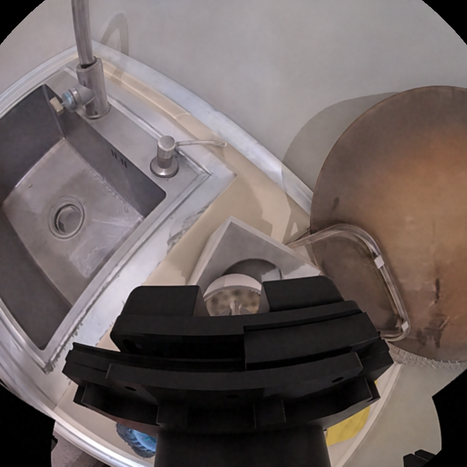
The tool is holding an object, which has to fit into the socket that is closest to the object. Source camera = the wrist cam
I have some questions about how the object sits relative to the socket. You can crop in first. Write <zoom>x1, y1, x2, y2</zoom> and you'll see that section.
<zoom>150, 230, 300, 380</zoom>
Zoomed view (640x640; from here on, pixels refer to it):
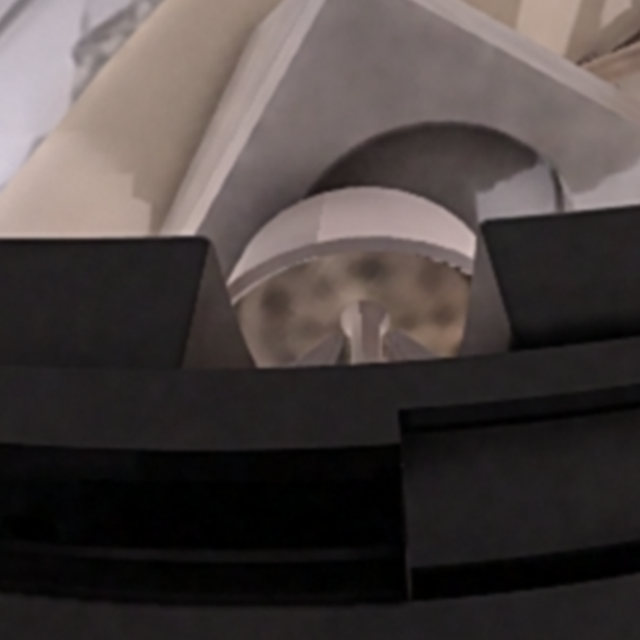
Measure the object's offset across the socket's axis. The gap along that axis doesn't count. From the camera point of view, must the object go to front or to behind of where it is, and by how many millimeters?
To front, 9 mm
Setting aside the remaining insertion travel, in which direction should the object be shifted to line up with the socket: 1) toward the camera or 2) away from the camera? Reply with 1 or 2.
1
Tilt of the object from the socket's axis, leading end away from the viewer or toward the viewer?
away
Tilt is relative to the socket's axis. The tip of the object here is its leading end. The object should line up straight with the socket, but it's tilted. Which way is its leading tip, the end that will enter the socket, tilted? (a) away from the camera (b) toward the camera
a
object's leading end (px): [364, 309]
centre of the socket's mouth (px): [436, 260]
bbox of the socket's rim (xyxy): [286, 121, 581, 378]
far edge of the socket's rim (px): [447, 377]
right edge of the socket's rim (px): [582, 239]
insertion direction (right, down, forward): [-0.01, -0.23, 0.97]
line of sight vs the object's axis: 30.1°
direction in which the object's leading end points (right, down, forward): [-0.02, -0.19, 0.98]
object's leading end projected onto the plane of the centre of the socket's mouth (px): [364, 303]
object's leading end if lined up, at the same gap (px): [437, 265]
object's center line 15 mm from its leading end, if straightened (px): [366, 349]
